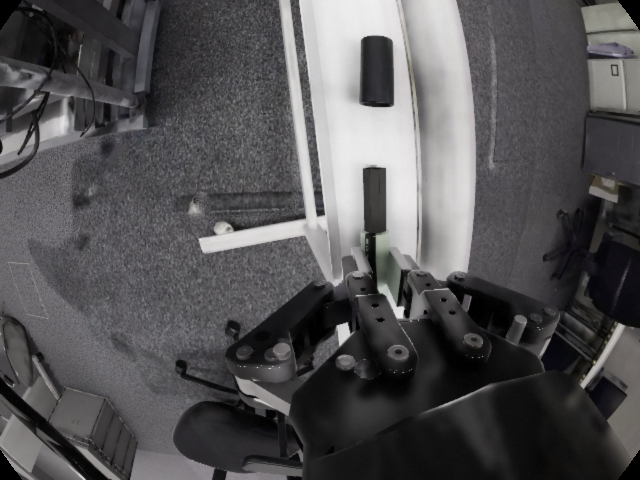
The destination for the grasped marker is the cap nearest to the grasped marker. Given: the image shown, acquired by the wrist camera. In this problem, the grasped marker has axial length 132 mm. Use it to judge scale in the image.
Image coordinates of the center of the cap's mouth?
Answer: x=376, y=104

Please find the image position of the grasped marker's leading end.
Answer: x=374, y=168

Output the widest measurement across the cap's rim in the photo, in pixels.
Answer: 28

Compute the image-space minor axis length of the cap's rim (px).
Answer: 4

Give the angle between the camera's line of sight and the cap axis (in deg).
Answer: 81

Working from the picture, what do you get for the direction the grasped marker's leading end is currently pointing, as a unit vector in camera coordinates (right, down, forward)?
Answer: [-0.07, -0.94, -0.33]

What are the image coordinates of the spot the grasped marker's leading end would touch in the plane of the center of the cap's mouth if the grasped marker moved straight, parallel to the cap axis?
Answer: x=376, y=105

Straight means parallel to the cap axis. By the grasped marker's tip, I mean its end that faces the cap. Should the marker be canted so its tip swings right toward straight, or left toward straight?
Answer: Right

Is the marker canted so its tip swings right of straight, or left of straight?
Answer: Left

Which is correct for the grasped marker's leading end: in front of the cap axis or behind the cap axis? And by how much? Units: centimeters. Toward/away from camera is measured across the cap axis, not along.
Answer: Unclear from this view: somewhere between 0.40 cm in front and 1.10 cm behind. A closer look or another angle would help.
